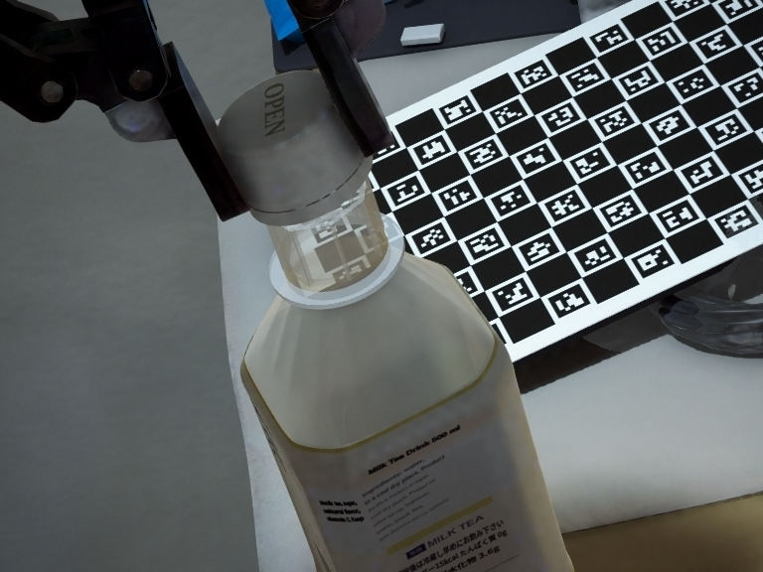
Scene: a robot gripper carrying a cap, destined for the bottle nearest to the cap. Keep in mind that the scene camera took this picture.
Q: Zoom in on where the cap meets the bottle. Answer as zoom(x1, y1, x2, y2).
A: zoom(170, 40, 370, 240)
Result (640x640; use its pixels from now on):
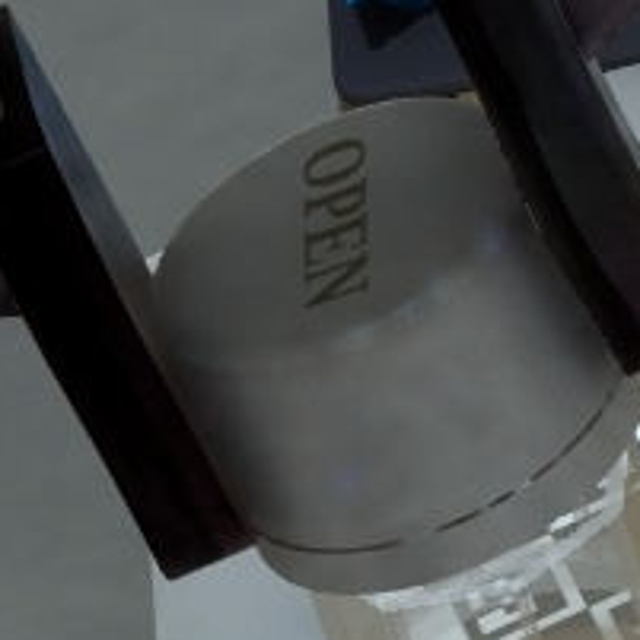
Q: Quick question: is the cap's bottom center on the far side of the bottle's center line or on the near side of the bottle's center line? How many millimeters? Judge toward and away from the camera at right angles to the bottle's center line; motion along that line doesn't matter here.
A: Far side, 0.3 mm
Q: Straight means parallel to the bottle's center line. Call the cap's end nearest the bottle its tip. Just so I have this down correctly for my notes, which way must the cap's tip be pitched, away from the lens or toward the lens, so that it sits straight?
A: Away
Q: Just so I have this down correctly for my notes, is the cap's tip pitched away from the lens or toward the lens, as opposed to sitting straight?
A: Toward
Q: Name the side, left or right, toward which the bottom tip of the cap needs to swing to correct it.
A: left
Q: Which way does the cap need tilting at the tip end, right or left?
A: Left
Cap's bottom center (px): (450, 451)
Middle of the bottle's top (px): (463, 492)
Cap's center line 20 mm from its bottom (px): (340, 236)
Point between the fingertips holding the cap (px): (423, 397)
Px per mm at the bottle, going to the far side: 8.6
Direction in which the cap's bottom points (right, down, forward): [0.37, 0.74, 0.56]
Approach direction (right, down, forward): [0.24, 0.72, 0.65]
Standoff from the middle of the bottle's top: 3.7 mm
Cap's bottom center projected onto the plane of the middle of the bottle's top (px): (463, 489)
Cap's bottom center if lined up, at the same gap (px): (450, 454)
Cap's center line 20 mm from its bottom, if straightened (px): (377, 238)
